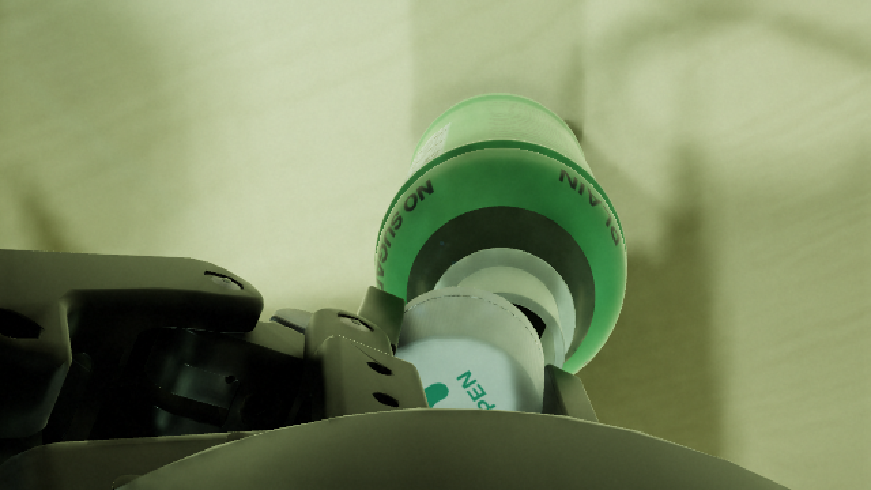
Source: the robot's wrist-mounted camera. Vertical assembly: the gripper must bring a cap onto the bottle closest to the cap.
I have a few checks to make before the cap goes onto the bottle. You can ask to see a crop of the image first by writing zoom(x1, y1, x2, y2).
zoom(280, 110, 660, 490)
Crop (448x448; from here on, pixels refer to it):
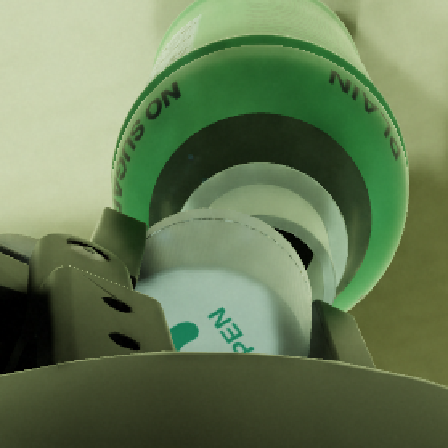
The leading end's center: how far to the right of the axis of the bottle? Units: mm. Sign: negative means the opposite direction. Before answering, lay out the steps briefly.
Leading end at [213, 298], bottle at [261, 286]
Gap along the axis ≈ 13.5 mm
Pushed straight on, it lands at [215, 269]
Its miss has a component of 46.1 px to the left
Scale that way ≈ 5.92 px/mm
Offset = 46.1 / 5.92 = 7.8 mm
Answer: -7.8
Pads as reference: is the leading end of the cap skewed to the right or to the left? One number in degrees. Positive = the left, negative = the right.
0
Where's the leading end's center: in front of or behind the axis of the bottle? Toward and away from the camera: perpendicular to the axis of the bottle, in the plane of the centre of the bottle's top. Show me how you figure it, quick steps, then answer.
Leading end at [213, 298], bottle at [261, 286]
Gap along the axis ≈ 13.5 mm
Pushed straight on, it lands at [215, 269]
Its miss has a component of 15.6 px toward the viewer
Scale that way ≈ 5.58 px/mm
Offset = 15.6 / 5.58 = 2.8 mm
Answer: in front
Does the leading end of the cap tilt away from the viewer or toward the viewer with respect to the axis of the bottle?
toward
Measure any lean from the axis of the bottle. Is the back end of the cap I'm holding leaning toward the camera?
No.
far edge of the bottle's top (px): [259, 355]
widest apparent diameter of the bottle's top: 150 px
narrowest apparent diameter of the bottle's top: 140 px
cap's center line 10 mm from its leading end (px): [208, 327]
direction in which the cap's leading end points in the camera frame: [0.10, -0.32, 0.94]
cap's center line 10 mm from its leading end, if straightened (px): [211, 322]
